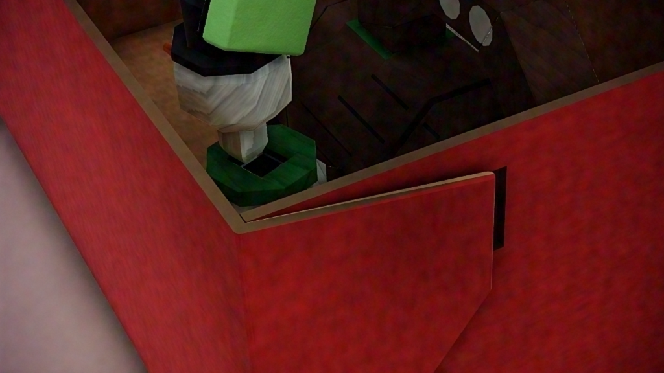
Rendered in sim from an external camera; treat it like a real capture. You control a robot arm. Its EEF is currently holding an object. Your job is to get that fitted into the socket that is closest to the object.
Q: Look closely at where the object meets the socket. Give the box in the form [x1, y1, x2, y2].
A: [130, 30, 340, 240]
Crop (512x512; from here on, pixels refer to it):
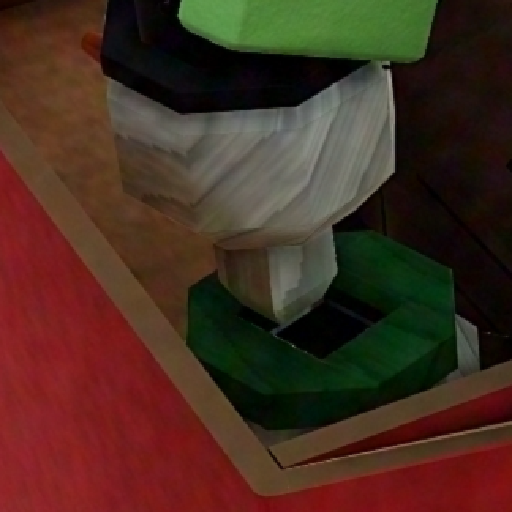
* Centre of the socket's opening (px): [320, 308]
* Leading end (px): [281, 301]
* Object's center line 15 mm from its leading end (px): [263, 168]
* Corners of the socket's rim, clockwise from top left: [242, 314], [319, 263], [397, 303], [320, 355]
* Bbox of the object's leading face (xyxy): [230, 271, 332, 332]
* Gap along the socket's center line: 2.7 mm
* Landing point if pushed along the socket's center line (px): [284, 324]

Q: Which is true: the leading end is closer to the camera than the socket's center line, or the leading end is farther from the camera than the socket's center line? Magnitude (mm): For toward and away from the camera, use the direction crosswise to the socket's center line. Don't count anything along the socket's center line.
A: 1.9 mm closer

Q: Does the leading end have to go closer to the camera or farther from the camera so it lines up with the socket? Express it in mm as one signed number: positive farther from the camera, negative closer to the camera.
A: 1.9

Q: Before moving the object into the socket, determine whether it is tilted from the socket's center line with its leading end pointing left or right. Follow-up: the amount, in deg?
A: 1° right
